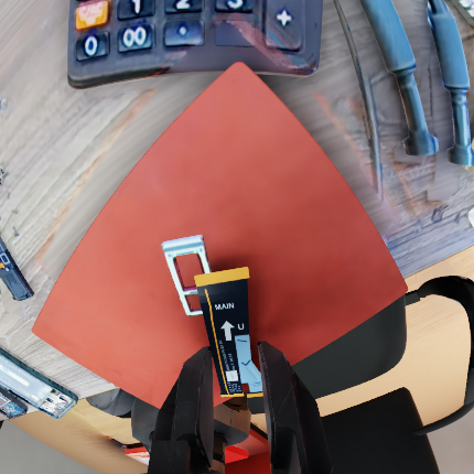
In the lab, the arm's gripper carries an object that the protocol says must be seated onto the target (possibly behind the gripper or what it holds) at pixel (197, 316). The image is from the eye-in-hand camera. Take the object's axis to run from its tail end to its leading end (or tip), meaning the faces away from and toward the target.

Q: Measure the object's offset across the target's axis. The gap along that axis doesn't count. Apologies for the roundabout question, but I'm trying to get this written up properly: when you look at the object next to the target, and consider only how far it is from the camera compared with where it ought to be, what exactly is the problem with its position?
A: It's too far from the camera

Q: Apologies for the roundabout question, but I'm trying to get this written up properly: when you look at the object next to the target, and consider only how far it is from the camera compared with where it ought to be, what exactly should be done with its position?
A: Move it closer to the camera

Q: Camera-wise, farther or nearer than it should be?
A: Farther

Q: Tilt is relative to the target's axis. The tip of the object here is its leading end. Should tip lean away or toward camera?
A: away

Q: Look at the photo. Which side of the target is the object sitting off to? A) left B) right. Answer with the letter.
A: B

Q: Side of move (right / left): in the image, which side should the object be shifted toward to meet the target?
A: Left
